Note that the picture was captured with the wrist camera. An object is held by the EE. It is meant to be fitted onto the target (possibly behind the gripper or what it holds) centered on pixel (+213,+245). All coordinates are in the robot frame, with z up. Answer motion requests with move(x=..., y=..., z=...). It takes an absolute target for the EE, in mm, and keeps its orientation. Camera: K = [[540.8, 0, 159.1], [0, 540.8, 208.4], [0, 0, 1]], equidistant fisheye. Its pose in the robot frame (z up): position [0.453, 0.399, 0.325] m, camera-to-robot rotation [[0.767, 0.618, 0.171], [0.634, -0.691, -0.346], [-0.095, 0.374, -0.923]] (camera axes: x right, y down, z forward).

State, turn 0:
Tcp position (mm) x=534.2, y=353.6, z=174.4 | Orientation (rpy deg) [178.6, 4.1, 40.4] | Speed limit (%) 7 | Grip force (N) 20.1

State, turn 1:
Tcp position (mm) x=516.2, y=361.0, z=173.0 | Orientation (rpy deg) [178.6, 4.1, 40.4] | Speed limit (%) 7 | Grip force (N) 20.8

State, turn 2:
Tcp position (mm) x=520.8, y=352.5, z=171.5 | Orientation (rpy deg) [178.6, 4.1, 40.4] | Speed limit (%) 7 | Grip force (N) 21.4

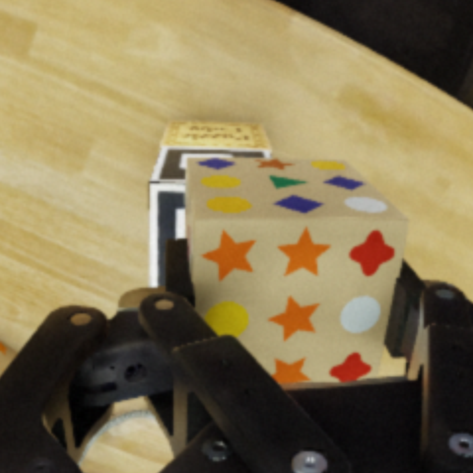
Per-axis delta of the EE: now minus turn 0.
x=-13.4, y=-1.1, z=-2.9
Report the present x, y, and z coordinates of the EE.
x=520.8, y=352.5, z=171.5
